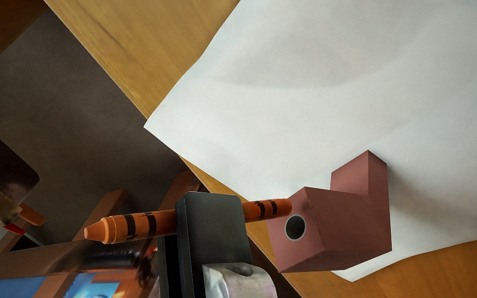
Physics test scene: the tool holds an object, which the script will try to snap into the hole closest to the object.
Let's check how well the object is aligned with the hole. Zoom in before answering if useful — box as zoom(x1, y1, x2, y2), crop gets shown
zoom(210, 140, 340, 270)
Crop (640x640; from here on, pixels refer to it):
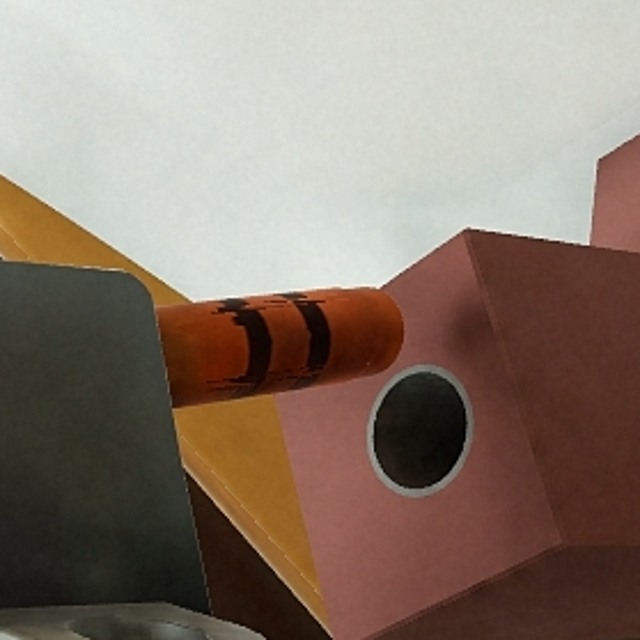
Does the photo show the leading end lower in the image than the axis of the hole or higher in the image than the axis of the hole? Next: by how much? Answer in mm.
Higher, 8 mm
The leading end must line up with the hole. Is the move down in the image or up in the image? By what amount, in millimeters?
Down, 8 mm
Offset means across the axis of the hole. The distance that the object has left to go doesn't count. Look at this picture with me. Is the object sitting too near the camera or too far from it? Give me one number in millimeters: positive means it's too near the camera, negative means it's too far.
+5 mm
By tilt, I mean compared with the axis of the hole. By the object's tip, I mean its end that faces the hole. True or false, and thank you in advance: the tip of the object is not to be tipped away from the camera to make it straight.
True
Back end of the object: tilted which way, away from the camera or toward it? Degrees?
Toward the camera, 4°
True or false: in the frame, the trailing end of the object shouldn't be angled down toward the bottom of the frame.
True
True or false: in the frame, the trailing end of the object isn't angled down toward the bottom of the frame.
False
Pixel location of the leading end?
(370, 330)
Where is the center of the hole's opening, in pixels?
(418, 430)
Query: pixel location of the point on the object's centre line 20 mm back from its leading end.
(194, 354)
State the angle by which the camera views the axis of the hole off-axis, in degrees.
46°
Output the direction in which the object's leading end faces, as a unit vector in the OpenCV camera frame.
[0.78, 0.01, 0.62]
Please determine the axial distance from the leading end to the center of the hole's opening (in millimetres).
11 mm
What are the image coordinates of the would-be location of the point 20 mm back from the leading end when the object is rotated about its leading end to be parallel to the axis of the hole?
(185, 313)
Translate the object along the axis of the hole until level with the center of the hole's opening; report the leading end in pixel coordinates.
(459, 339)
